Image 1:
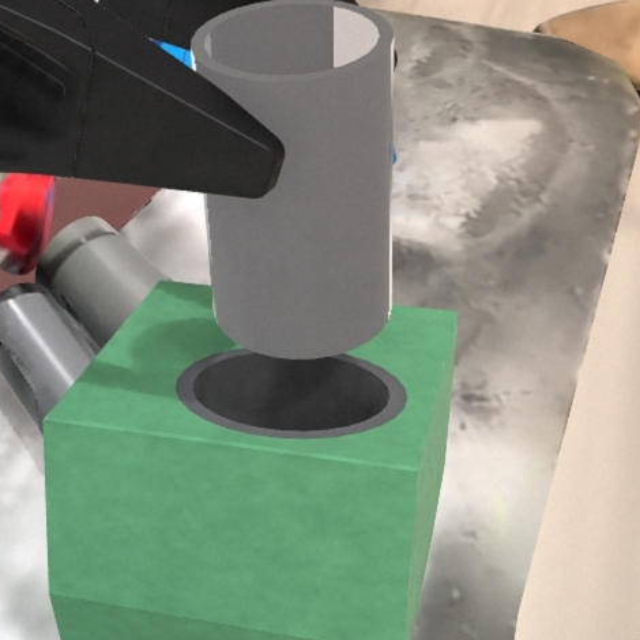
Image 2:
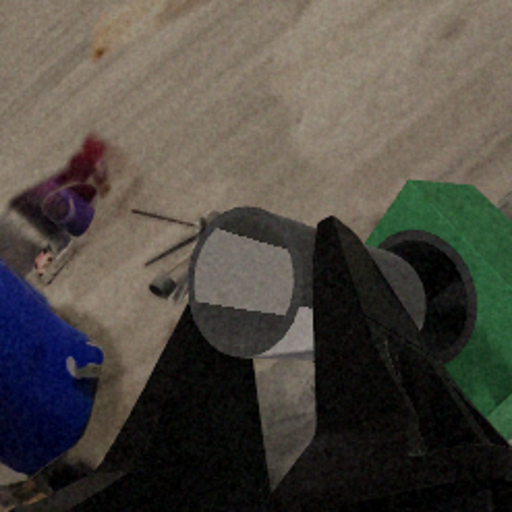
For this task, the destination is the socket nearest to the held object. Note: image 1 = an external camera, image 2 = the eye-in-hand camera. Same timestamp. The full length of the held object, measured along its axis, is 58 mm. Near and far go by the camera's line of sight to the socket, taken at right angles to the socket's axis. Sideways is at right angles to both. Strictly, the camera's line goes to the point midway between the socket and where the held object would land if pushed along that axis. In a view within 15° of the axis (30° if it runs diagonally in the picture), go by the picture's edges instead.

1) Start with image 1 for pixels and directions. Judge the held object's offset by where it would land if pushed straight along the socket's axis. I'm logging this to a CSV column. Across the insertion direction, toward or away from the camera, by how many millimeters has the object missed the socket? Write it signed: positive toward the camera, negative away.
-1
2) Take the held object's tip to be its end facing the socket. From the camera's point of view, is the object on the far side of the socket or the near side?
The far side
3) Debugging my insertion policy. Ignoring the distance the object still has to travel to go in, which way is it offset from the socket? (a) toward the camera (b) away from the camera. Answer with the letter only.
b
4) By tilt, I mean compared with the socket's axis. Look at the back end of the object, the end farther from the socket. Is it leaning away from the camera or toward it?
Toward it
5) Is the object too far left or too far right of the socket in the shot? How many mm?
Right, 2 mm
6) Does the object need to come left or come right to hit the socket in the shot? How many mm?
Left, 2 mm
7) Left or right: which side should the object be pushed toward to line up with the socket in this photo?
left
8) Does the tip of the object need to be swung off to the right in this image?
No.
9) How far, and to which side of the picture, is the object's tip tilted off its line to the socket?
4° to the right
